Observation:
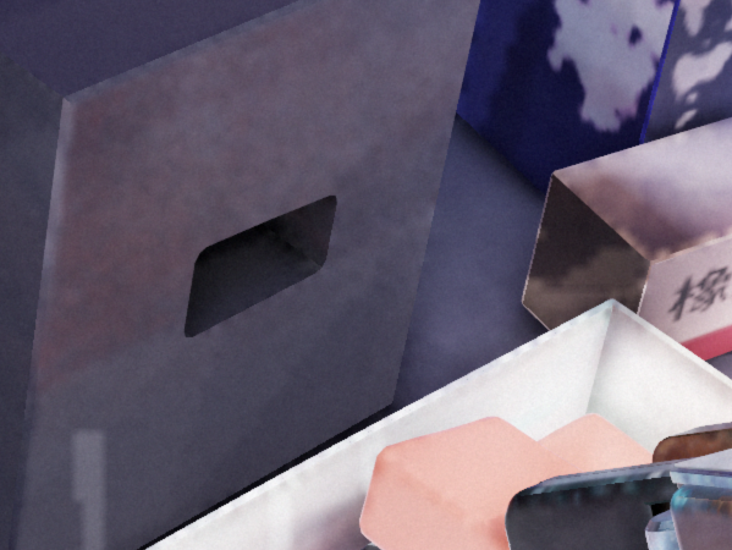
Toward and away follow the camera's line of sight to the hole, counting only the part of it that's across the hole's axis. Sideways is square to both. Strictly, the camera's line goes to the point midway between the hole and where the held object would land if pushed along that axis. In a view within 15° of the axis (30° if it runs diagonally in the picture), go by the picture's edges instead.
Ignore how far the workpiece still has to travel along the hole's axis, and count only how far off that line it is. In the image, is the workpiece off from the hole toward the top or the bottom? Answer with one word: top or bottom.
bottom
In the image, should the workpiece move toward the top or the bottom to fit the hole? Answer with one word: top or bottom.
top
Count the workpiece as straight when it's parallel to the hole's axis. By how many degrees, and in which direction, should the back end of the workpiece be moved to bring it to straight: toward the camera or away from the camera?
4°, away from the camera
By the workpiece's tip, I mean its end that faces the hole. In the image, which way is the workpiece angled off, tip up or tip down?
Tip down
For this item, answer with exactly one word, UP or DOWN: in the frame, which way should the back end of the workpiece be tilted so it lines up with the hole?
DOWN
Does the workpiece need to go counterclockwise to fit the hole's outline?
Yes
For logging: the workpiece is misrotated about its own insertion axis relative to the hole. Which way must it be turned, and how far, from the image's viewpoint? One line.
counterclockwise 11 degrees
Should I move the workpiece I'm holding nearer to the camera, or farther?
I should move it nearer.
